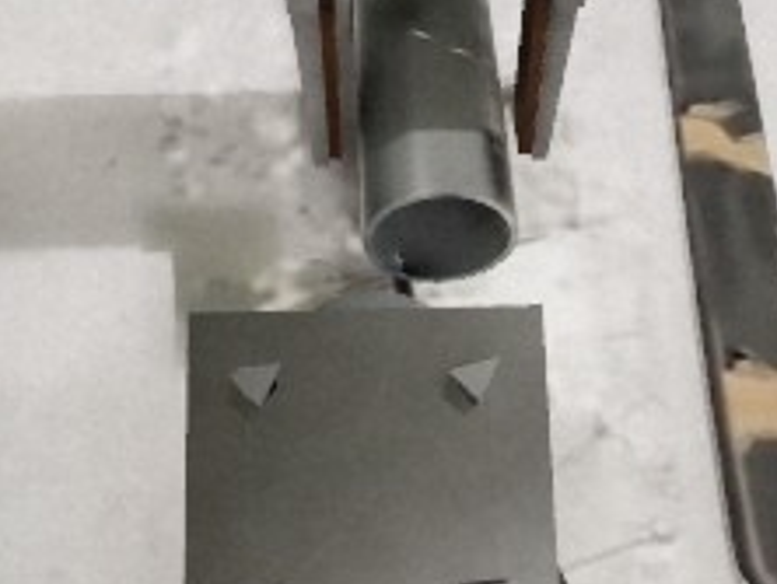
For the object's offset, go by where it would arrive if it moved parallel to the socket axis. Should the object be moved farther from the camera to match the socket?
Yes

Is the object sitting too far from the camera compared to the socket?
No

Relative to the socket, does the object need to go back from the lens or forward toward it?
Back from the lens, 12.9 mm.

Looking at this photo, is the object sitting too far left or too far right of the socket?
It's sitting too far left.

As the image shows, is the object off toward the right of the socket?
No

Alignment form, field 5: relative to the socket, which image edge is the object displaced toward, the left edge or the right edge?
Left edge

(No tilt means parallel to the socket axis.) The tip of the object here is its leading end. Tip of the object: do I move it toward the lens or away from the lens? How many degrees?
Toward the lens, 5°
